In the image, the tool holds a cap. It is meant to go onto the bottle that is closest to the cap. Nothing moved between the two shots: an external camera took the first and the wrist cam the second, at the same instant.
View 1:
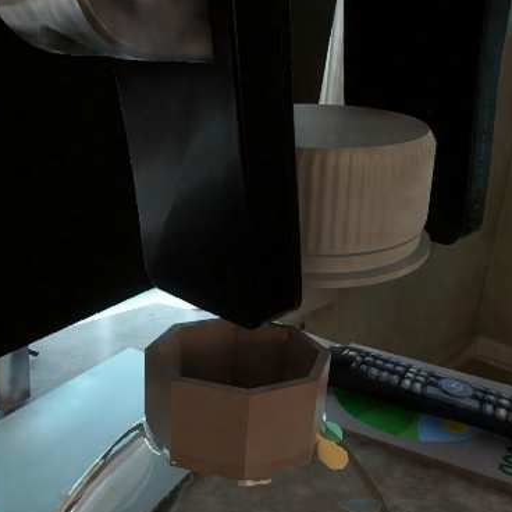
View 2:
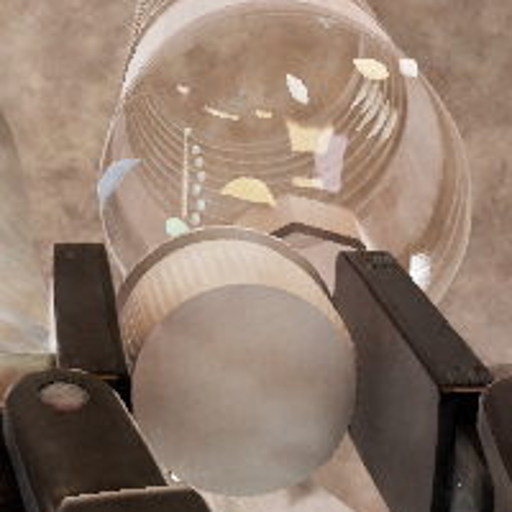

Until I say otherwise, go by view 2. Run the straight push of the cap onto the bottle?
No. Swing the cap's back end 9° left, pivoting on its leading end. Shift the cap 11.6 mm right and 2.5 mm away from the camera. Then slide it straight on.
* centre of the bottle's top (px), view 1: [240, 349]
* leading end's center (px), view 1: [315, 240]
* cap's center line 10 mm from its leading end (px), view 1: [318, 167]
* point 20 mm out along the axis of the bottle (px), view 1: [250, 197]
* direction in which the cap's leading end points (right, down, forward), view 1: [-0.02, 0.87, 0.49]
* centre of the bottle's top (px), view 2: [304, 304]
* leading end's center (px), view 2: [221, 337]
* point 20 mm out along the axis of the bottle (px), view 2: [319, 372]
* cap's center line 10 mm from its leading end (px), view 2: [235, 370]
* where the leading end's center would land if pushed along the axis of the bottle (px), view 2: [218, 294]
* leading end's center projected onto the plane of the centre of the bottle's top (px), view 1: [305, 332]
